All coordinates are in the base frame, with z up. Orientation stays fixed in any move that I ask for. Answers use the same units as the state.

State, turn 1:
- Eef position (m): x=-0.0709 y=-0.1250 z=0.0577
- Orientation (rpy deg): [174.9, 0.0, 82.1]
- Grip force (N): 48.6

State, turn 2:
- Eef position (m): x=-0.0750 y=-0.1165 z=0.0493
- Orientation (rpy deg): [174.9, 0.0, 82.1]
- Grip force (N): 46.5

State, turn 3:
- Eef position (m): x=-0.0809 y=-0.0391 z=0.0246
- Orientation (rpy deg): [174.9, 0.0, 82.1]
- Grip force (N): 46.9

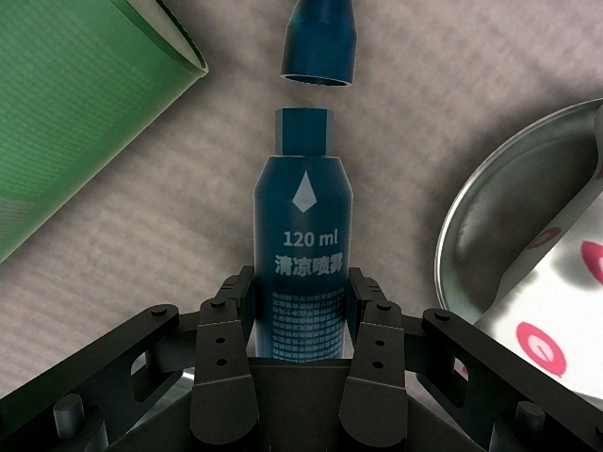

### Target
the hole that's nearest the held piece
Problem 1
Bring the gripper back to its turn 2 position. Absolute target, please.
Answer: x=-0.0750 y=-0.1165 z=0.0493

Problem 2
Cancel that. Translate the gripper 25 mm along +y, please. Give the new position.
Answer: x=-0.0809 y=-0.0141 z=0.0246
